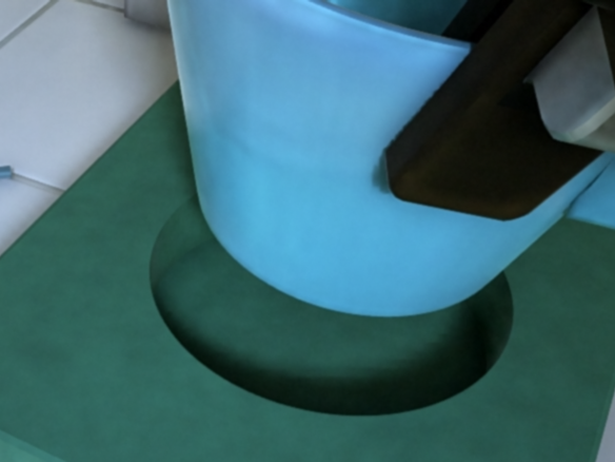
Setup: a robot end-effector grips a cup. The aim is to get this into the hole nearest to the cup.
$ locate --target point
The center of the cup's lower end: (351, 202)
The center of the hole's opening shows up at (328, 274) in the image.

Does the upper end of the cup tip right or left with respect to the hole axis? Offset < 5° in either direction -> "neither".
neither
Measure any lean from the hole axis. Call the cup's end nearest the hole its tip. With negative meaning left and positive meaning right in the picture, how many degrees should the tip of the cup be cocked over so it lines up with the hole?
3.6°
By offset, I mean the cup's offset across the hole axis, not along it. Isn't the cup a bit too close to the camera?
No
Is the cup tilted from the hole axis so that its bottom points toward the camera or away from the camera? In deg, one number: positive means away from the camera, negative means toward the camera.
+3.4
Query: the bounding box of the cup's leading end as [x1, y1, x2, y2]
[197, 105, 507, 321]
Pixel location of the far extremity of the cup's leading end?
(374, 111)
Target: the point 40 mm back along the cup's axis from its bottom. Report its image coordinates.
(411, 27)
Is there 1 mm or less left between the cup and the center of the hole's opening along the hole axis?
No
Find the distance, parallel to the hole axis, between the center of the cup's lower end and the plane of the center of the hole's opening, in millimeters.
12 mm
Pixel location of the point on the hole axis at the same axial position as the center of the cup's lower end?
(339, 232)
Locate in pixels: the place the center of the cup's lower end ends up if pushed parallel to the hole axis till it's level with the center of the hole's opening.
(340, 244)
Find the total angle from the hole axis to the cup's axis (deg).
4.9°
